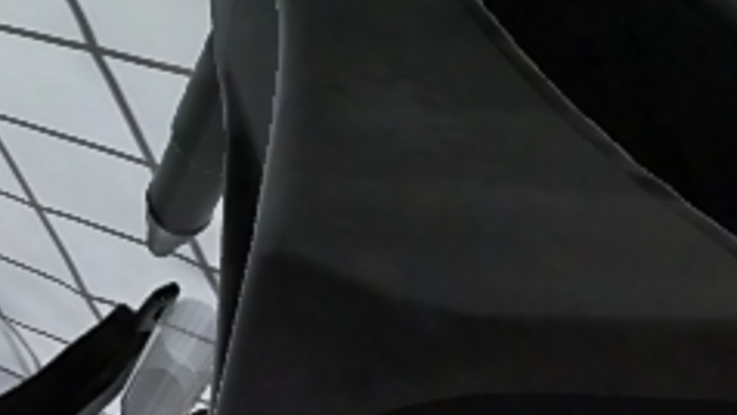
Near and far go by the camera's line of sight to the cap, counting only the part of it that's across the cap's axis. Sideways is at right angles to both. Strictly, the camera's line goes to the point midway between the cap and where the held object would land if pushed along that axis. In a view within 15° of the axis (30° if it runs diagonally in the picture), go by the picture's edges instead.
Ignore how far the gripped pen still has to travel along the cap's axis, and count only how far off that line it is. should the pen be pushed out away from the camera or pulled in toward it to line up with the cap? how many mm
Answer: pulled in toward the camera, 5 mm

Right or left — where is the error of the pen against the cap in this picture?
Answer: Left
